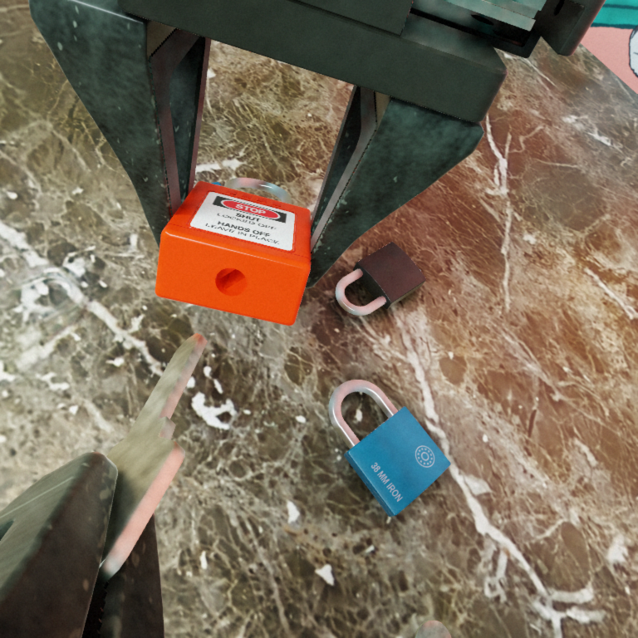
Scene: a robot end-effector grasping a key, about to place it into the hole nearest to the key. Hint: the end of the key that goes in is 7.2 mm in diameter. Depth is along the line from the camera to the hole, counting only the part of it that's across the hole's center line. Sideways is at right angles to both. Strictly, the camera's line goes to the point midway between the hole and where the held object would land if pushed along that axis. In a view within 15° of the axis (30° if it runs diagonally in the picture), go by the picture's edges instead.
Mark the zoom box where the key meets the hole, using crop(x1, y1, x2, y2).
crop(100, 230, 340, 470)
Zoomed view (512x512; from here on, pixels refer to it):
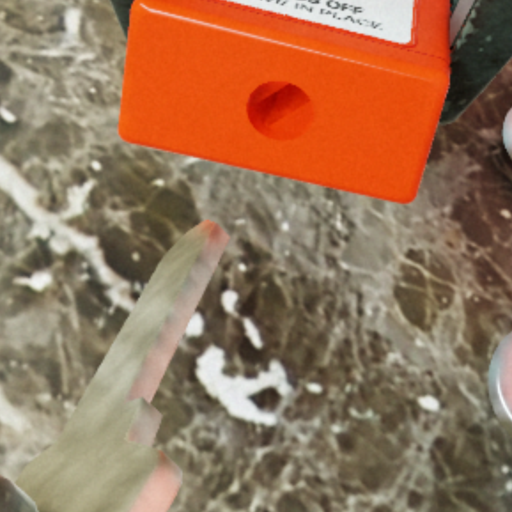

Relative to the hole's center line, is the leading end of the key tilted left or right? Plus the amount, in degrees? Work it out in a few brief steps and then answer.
Leading end at x=204, y=232
30 mm back along its center line: x=92, y=442
If it were straight, that would be at x=122, y=457
The difference has a component of 32.7 px left
At about 13.85 px/mm, that's 32.7 / 13.85 = 2.4 mm
Its tail end leans asin(2.4 / 30) = 5° that way, so its leading end points right
=> right, 5°

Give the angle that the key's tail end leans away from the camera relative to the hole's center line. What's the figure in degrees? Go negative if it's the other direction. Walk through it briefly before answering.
Leading end at x=204, y=232
30 mm back along its center line: x=92, y=442
If it were straight, that would be at x=122, y=457
The difference has a component of 5.8 px closer to the camera
At about 9.34 px/mm, that's 5.8 / 9.34 = 0.6 mm
Its tail end leans asin(0.6 / 30) = 1° that way, so its leading end points farther from the camera
=> -1

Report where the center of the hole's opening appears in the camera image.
x=280, y=111

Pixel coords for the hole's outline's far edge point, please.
x=271, y=138

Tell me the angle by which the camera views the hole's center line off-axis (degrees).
29°

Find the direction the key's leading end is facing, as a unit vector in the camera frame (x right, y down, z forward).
[0.05, -0.48, 0.87]

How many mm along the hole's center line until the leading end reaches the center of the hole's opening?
28.3 mm

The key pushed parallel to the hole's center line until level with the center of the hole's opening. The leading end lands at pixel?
x=251, y=103
